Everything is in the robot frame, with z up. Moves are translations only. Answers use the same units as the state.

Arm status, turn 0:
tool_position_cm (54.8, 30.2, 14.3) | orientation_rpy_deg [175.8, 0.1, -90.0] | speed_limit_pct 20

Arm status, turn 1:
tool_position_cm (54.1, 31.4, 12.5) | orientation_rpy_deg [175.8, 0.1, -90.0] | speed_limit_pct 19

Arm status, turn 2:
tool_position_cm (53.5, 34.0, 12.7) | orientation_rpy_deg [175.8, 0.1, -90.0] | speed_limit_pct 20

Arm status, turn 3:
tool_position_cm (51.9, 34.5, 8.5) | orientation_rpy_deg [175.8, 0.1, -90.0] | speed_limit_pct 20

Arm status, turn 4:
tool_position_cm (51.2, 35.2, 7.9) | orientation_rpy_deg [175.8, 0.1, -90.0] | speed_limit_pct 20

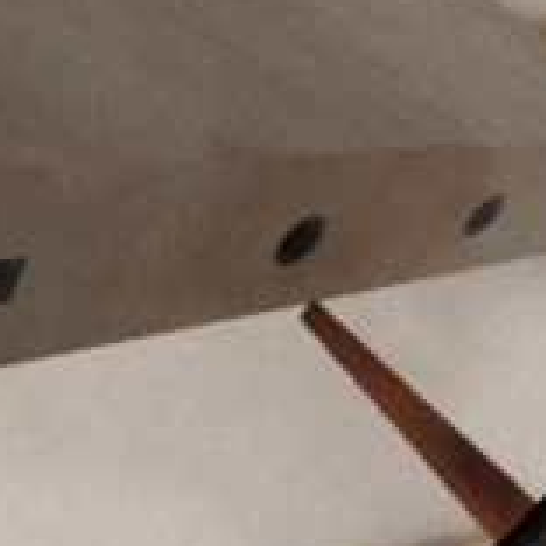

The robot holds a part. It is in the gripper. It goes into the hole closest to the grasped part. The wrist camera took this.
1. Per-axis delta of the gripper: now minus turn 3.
(-0.7, 0.7, -0.6)
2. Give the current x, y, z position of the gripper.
(51.2, 35.2, 7.9)
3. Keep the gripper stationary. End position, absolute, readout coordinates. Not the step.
(51.2, 35.2, 7.9)
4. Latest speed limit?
20%
